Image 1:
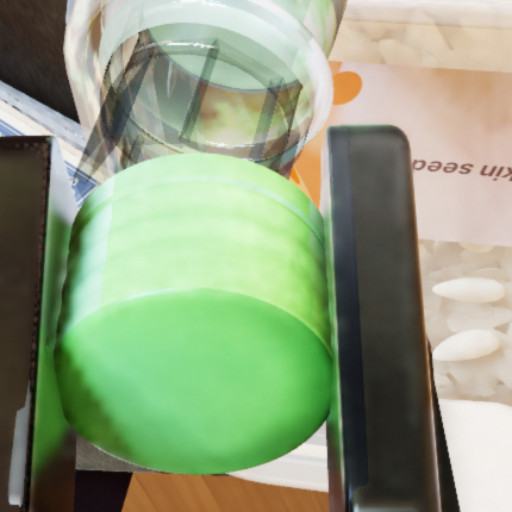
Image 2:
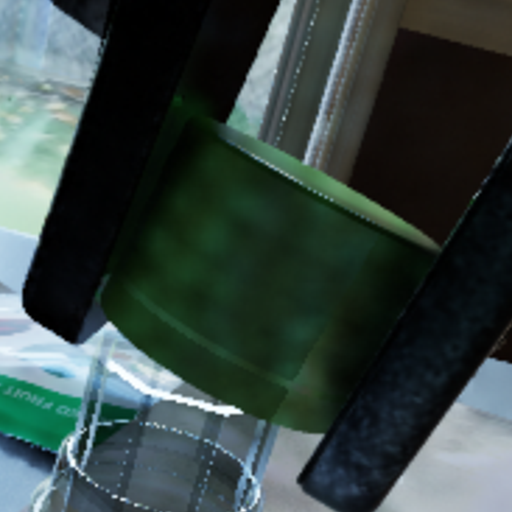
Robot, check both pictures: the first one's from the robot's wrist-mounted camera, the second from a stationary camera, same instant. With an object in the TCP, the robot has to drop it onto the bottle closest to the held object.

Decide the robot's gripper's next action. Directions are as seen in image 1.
Tilt the object's back end 9 degrees left and 10 degrees to the far side, pivoting on its leading end. Shift the object 3.8 mm left and 2.4 mm to the near side. Then slide it straight on.
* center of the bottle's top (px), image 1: (175, 204)
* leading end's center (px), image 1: (200, 252)
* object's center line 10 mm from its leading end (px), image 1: (197, 327)
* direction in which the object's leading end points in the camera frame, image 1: [0.00, -0.67, 0.74]
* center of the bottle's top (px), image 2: (193, 368)
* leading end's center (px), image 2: (221, 359)
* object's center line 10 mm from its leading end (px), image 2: (274, 262)
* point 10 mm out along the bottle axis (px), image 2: (220, 269)
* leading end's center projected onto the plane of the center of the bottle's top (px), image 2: (212, 388)
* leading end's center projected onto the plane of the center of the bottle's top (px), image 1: (207, 230)
